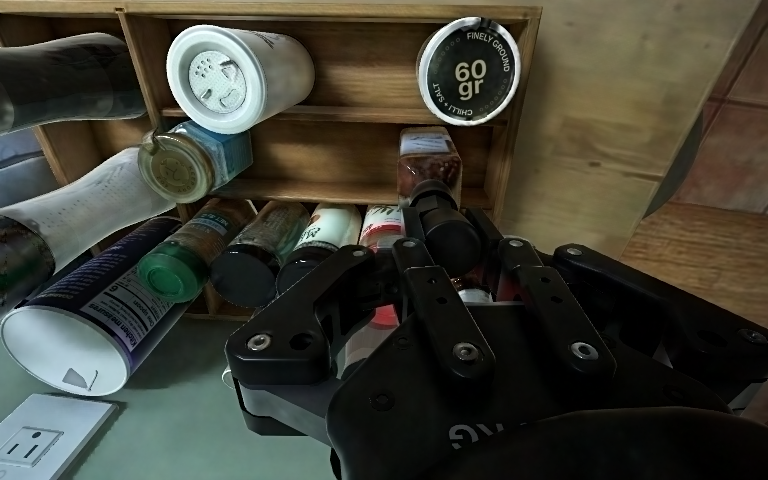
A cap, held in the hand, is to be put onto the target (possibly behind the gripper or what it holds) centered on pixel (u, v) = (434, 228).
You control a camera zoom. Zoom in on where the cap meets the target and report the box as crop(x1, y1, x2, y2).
crop(390, 180, 490, 280)
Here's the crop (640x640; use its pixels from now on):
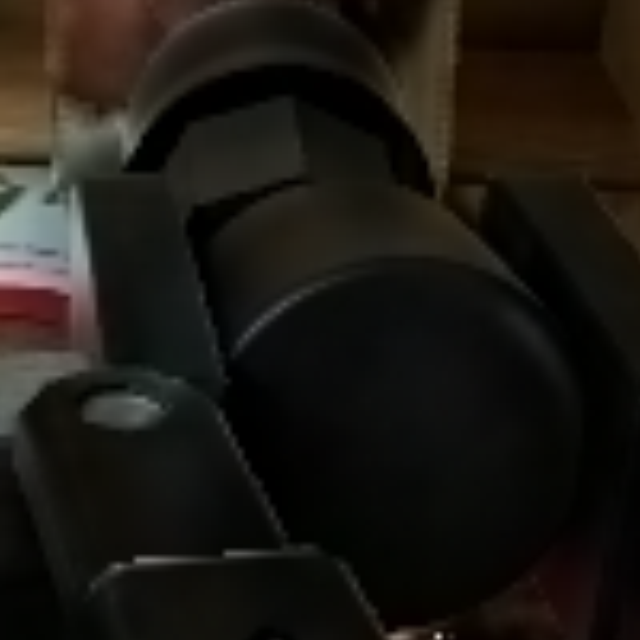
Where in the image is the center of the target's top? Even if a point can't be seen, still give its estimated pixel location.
x=284, y=307
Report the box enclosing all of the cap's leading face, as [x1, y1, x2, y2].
[160, 178, 510, 508]
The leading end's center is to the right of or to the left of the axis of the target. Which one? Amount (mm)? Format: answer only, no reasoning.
3.2 mm right
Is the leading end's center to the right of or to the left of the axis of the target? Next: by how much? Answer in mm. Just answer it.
3.2 mm right
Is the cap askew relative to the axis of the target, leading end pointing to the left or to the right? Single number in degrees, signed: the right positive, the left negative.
-7.0
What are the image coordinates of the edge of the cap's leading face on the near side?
x=305, y=182
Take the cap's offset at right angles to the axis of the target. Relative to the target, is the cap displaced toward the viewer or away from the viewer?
Away from the viewer
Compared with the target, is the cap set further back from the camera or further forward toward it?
Further back
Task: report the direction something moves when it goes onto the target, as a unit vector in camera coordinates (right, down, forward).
[0.06, -0.49, 0.87]
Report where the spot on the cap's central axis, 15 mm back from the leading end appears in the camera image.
x=377, y=425
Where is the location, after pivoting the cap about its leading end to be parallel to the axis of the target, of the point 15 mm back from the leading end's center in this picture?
x=354, y=453
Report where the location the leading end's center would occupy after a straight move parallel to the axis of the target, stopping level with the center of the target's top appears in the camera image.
x=330, y=324
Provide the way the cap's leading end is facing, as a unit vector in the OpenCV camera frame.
[-0.03, -0.36, 0.93]
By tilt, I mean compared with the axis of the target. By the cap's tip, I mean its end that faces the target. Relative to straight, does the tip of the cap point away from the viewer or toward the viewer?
away
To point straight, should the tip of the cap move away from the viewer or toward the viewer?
toward
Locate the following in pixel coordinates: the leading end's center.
x=334, y=348
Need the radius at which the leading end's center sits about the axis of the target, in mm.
3.8
